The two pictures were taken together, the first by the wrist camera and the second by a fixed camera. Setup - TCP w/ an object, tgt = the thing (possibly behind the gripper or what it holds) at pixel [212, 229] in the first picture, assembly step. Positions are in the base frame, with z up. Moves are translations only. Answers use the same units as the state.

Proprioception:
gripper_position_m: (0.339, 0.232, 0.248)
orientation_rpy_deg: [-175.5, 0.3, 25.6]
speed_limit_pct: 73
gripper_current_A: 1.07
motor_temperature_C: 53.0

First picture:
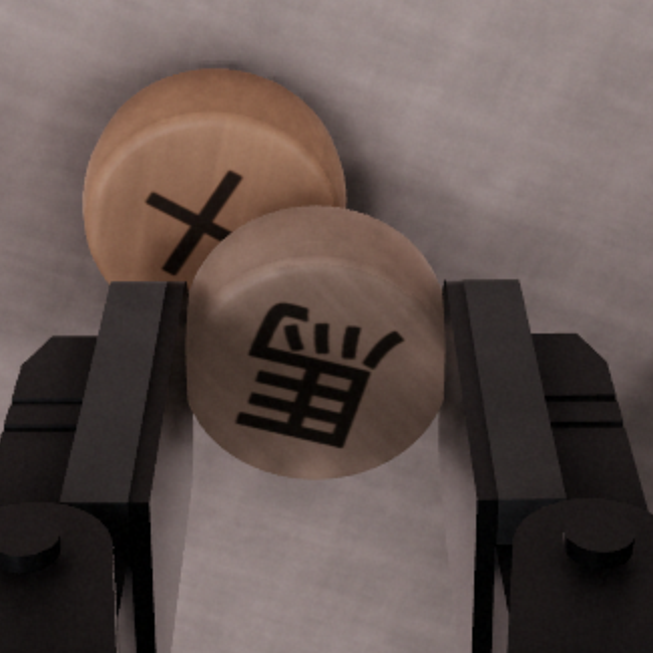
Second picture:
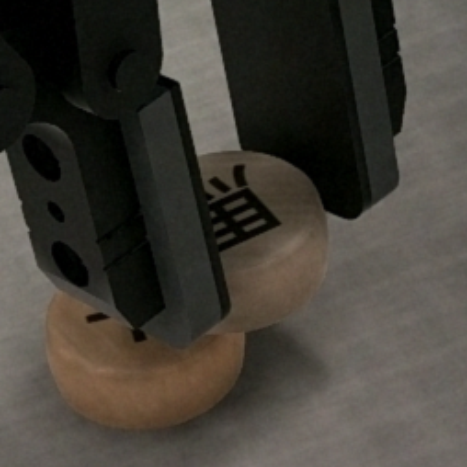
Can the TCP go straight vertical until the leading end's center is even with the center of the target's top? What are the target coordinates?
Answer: (0.339, 0.232, 0.245)
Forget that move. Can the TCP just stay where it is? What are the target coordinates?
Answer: (0.339, 0.232, 0.248)
